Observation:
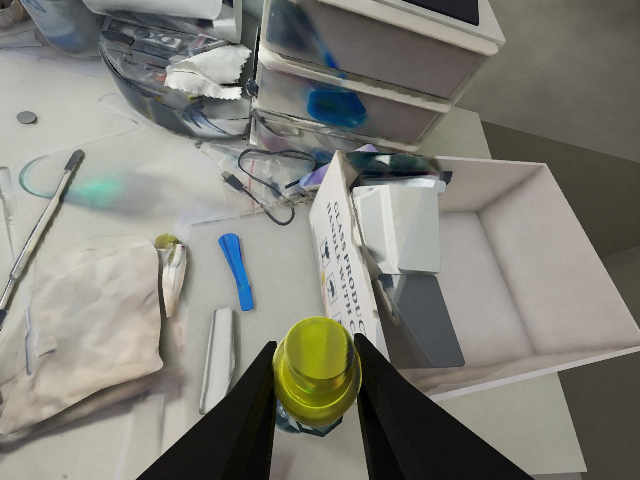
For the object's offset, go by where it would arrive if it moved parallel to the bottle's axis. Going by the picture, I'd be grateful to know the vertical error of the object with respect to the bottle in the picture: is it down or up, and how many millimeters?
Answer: Up, 7 mm
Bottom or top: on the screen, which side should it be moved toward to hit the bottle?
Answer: bottom
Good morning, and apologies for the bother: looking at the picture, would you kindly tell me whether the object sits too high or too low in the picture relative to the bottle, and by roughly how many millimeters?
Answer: Too high, by 7 mm
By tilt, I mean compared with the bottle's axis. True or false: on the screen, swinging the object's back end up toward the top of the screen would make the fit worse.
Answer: True
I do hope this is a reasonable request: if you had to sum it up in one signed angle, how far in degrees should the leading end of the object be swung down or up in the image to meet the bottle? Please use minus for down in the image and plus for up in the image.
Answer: +9°
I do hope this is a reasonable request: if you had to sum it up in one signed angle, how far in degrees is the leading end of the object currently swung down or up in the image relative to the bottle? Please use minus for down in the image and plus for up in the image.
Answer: -9°
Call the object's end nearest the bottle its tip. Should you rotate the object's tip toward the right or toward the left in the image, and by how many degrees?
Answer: Toward the left, 13°
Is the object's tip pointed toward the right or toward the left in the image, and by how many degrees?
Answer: Toward the right, 13°
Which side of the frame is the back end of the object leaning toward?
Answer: Left
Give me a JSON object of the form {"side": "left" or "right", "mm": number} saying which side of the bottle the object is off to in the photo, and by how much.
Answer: {"side": "left", "mm": 4}
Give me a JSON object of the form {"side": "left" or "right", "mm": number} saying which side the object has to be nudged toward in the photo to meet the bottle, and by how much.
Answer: {"side": "right", "mm": 4}
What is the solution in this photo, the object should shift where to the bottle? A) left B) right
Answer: B
